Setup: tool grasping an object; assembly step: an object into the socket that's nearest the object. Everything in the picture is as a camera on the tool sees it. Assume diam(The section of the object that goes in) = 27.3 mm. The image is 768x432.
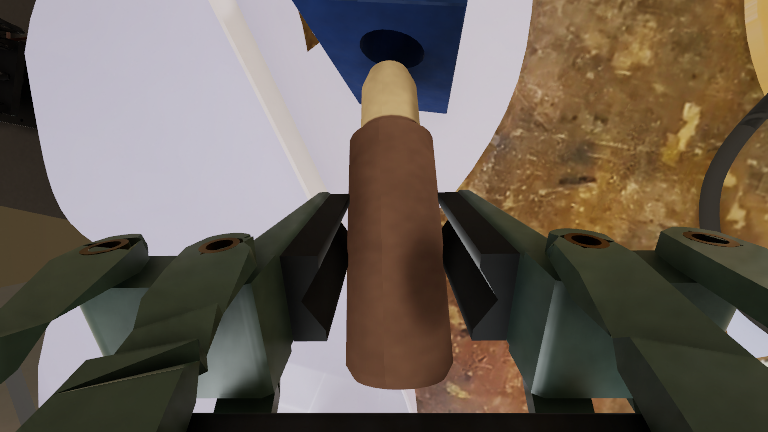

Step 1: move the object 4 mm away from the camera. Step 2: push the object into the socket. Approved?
No. That move goes the wrong way. Tilt the object's back end 10° left and 20° away from the camera, pivoting on its leading end. Shift the object 4 mm toward the camera. Then slide it straight in.
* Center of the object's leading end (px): [388, 75]
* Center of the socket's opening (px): [391, 51]
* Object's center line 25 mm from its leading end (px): [390, 123]
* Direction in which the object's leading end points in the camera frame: [-0.03, -0.96, 0.27]
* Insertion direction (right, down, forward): [0.17, -0.98, -0.05]
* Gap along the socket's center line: 9 mm
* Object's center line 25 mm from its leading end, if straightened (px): [379, 131]
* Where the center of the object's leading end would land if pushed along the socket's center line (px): [391, 55]
